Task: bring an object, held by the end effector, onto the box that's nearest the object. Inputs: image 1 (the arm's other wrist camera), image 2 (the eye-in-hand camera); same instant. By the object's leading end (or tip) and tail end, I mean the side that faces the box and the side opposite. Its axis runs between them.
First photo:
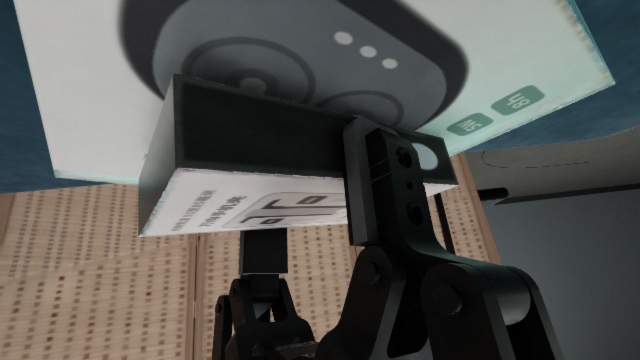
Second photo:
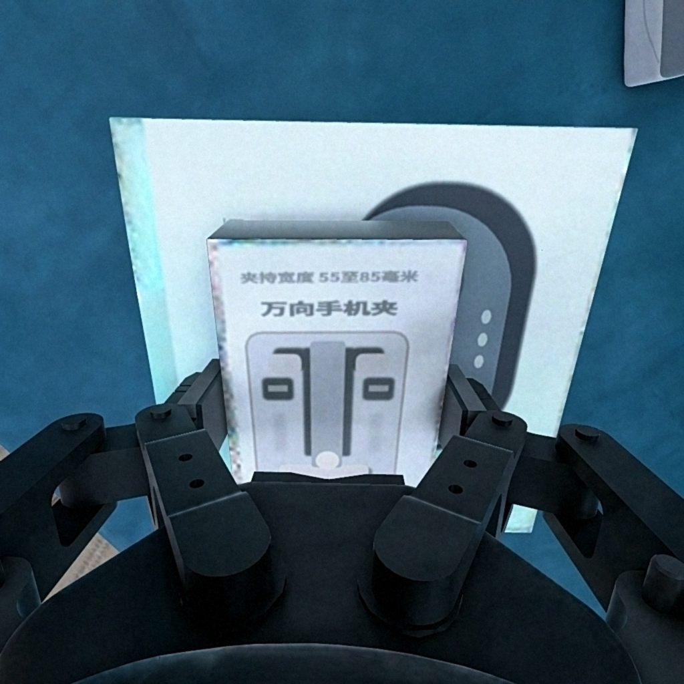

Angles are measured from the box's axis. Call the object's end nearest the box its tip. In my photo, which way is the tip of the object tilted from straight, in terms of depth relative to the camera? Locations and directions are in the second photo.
Toward the camera
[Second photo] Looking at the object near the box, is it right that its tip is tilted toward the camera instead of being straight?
Yes
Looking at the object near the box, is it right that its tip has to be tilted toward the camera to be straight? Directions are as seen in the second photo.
No
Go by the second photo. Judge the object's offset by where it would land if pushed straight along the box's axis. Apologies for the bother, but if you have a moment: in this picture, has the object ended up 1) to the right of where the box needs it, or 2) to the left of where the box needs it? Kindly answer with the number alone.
2
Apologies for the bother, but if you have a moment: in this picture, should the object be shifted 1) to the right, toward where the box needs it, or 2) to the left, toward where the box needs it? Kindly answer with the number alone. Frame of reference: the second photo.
1
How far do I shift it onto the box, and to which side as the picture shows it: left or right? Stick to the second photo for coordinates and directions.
10 mm to the right
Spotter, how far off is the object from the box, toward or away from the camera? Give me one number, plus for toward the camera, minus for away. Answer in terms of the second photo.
-1 mm
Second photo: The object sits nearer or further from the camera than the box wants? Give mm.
Further, 1 mm.
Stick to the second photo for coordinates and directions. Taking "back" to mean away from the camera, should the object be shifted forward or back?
forward
